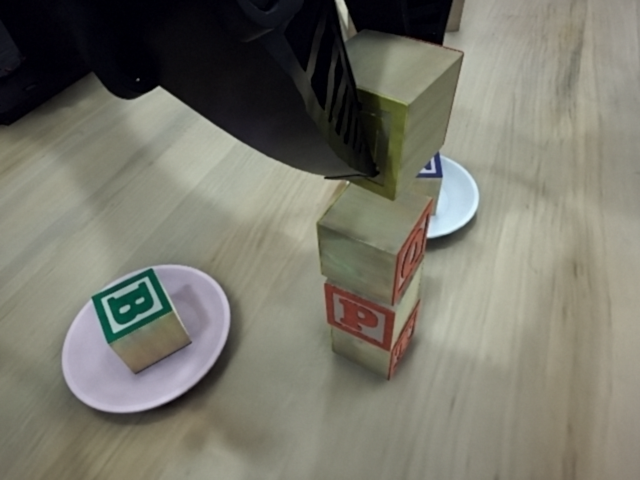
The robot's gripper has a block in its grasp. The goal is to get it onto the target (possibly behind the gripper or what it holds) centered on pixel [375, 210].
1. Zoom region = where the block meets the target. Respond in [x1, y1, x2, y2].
[320, 10, 600, 290]
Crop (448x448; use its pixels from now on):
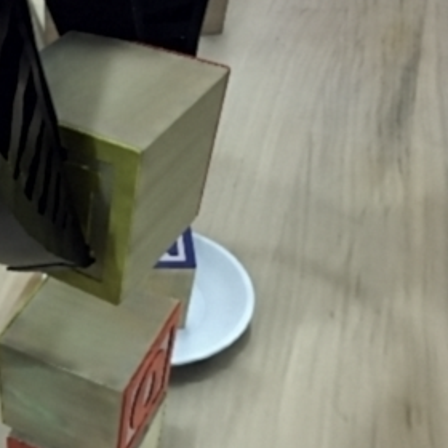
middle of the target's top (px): (89, 320)
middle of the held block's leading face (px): (90, 231)
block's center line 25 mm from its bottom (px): (102, 104)
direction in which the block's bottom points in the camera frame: [0.03, 0.66, 0.75]
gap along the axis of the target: 22.9 mm
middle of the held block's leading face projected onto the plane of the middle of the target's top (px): (86, 319)
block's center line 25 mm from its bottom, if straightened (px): (96, 104)
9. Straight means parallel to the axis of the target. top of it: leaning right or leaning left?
right
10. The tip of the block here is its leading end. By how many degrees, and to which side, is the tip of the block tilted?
2° to the left
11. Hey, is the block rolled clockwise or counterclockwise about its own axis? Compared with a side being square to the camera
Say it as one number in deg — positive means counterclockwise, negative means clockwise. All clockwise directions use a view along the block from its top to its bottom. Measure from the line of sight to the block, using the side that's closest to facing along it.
-28
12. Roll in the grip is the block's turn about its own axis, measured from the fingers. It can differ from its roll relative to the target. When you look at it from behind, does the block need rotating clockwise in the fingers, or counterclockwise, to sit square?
counterclockwise
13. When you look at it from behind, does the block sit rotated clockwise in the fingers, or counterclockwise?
clockwise
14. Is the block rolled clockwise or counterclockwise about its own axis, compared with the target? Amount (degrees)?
clockwise, 5°
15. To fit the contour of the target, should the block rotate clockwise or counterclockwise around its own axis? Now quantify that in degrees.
counterclockwise, 5°
